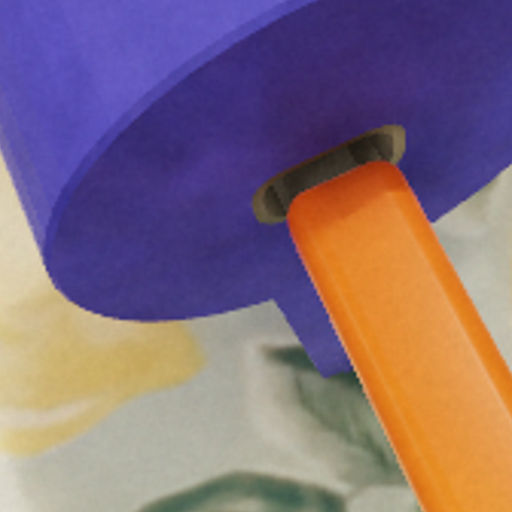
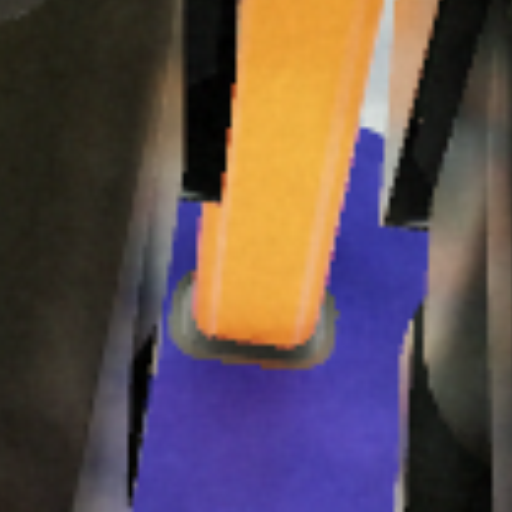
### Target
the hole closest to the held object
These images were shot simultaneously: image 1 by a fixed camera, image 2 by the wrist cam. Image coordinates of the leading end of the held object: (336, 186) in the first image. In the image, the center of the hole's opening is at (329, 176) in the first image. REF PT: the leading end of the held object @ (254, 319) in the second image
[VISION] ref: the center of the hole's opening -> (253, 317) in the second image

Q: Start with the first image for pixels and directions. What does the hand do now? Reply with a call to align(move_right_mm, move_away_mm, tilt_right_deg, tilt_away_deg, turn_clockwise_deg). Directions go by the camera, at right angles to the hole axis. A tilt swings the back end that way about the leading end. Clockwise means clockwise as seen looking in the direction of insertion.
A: align(-0.2, 1.5, 0, 5, 0)
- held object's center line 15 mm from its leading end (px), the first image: (408, 327)
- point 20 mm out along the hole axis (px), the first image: (425, 368)
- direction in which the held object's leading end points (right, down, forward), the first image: [-0.36, -0.86, 0.37]
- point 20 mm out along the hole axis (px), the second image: (272, 174)
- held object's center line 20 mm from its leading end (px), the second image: (273, 190)
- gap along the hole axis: 1.8 mm
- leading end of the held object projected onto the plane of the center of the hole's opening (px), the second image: (252, 330)
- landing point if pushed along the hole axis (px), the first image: (327, 169)

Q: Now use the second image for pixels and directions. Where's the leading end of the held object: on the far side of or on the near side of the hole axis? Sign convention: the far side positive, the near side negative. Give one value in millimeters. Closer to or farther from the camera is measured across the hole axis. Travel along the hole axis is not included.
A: -1.5

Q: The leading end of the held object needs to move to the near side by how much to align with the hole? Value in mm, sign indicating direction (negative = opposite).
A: -1.5
